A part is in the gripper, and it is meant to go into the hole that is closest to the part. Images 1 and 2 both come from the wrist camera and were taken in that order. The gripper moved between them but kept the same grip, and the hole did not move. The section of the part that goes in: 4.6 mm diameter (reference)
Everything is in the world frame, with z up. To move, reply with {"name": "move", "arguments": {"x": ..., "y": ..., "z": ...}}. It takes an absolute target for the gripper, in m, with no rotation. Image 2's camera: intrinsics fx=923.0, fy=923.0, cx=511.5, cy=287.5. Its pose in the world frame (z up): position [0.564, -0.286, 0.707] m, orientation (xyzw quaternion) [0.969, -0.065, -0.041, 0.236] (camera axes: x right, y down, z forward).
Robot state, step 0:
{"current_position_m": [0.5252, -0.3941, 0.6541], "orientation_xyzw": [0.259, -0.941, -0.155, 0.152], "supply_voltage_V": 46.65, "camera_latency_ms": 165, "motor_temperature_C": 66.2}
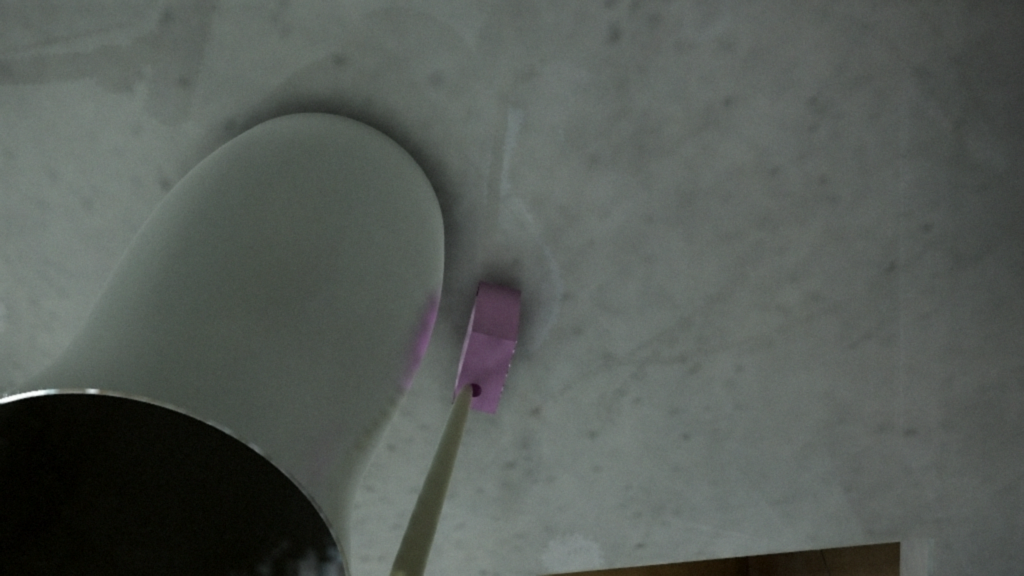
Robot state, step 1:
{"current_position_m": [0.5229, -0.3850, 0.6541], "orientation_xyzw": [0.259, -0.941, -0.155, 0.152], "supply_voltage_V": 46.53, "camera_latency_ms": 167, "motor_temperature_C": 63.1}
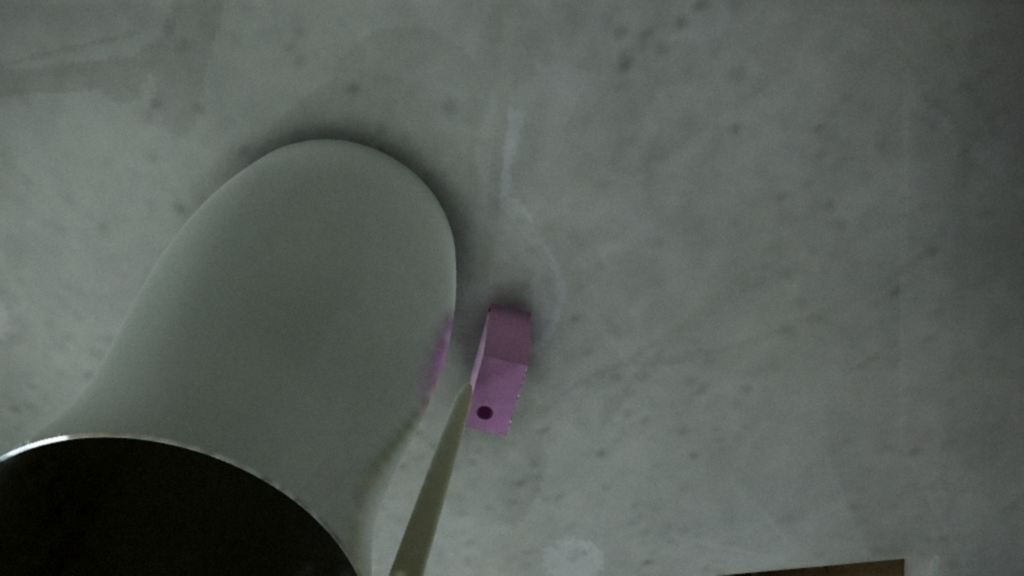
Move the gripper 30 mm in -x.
{"name": "move", "arguments": {"x": 0.4929, "y": -0.3850, "z": 0.6541}}
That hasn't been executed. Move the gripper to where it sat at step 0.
{"name": "move", "arguments": {"x": 0.5252, "y": -0.3941, "z": 0.6541}}
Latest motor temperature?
63.1 C
